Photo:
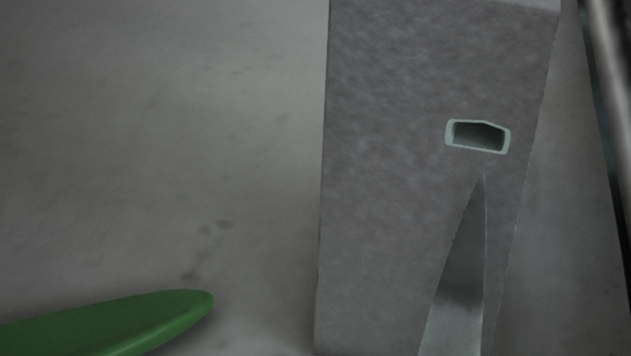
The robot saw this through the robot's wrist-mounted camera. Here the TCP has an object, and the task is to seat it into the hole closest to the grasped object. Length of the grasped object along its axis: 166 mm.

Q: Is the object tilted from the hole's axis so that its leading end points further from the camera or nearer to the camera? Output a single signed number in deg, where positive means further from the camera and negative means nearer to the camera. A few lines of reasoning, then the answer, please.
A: Leading end at (482, 168)
30 mm back along its center line: (460, 307)
If it were straight, that would be at (460, 301)
The difference has a component of 6.3 px further from the camera
At about 7.1 px/mm, that's 6.3 / 7.1 = 0.9 mm
Its rear end leans asin(0.9 / 30) = 2° that way, so its leading end points nearer to the camera
So: -2
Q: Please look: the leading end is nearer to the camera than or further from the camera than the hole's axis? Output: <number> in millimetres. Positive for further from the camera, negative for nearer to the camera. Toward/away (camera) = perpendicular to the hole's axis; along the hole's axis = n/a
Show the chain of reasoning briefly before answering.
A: Leading end at (482, 168), hole at (477, 134)
Gap along the axis ≈ 21.5 mm
Pushed straight in, it lands at (493, 104)
Its miss has a component of 33.0 px nearer to the camera
Scale that way ≈ 5.55 px/mm
Offset = 33.0 / 5.55 = 5.9 mm
So: -5.9
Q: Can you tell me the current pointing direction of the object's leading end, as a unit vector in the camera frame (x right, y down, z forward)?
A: [0.09, -0.57, 0.82]
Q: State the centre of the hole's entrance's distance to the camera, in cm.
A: 13.8 cm
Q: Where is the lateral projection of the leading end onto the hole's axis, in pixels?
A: (465, 202)
